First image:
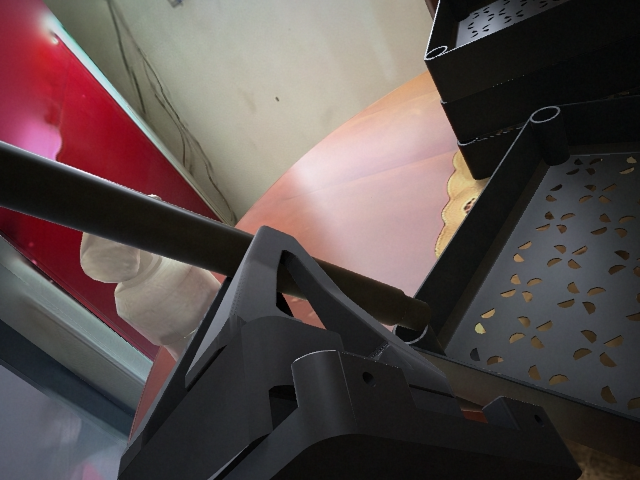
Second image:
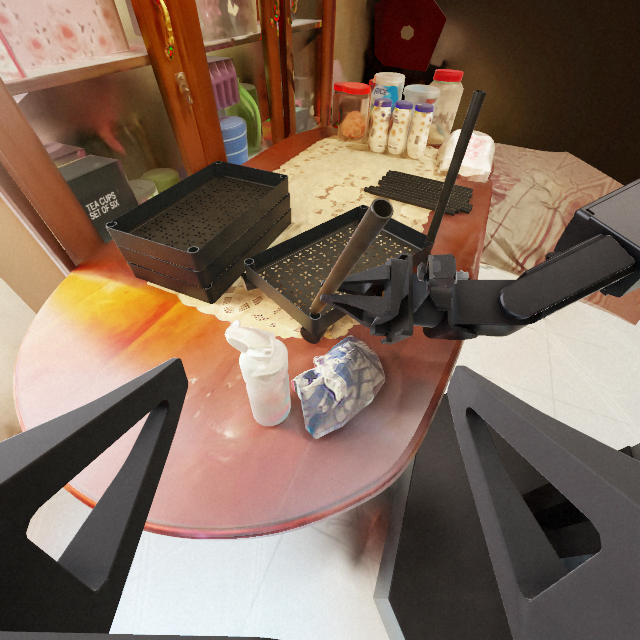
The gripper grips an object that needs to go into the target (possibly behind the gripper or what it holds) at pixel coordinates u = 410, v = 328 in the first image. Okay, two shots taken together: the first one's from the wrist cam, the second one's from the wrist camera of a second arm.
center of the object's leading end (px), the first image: (420, 316)
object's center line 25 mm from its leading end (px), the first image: (380, 302)
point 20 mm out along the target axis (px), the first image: (392, 301)
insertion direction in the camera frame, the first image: [0.49, 0.71, 0.51]
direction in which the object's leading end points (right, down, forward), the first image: [0.80, 0.32, 0.51]
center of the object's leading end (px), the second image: (314, 310)
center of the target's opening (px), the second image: (315, 315)
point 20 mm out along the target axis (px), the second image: (315, 305)
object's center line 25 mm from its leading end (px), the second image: (318, 305)
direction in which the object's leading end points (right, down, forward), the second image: [-0.21, 0.25, 0.95]
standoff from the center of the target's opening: 3.6 mm
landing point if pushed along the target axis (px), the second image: (314, 311)
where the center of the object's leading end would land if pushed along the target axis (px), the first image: (423, 321)
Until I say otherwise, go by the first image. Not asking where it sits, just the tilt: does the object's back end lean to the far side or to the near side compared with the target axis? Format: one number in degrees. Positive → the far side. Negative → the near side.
-8
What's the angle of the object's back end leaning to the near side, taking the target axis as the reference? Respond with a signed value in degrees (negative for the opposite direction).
8
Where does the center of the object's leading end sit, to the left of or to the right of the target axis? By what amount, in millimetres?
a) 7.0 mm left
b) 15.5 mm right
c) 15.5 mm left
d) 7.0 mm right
d
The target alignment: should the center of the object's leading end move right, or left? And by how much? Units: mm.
left, 7.0 mm
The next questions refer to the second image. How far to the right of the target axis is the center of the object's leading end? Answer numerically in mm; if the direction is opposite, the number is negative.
-0.9
